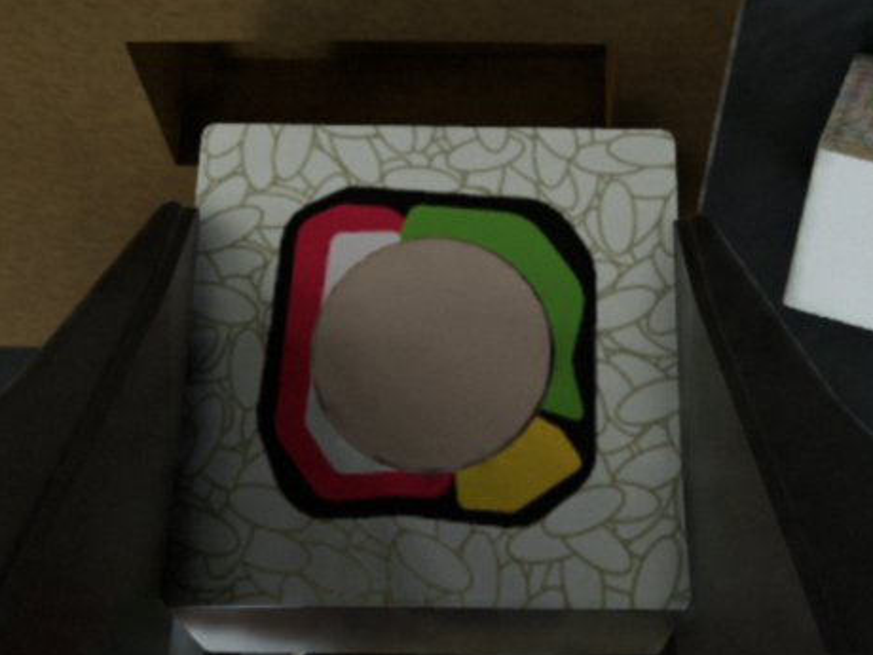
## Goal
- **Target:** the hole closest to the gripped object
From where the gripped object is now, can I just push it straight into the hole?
No. Move the gripped object 5.3 mm left and 1.6 mm towards the camera. Then guide it straight in.
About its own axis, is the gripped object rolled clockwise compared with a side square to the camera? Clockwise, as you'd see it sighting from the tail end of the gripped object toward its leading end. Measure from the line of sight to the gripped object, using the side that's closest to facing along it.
No
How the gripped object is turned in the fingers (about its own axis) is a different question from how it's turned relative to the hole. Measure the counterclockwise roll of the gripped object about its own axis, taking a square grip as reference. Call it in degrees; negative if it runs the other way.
1
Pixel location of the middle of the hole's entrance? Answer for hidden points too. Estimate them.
(381, 109)
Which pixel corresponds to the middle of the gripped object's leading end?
(442, 178)
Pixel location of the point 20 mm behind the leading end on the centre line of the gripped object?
(435, 415)
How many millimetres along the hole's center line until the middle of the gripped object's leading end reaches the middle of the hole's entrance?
5.4 mm
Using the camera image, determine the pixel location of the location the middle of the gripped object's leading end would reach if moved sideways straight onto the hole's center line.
(378, 168)
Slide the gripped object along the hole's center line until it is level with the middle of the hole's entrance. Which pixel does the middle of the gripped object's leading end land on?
(444, 120)
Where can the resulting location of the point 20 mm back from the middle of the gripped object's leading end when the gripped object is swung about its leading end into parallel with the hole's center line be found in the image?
(434, 413)
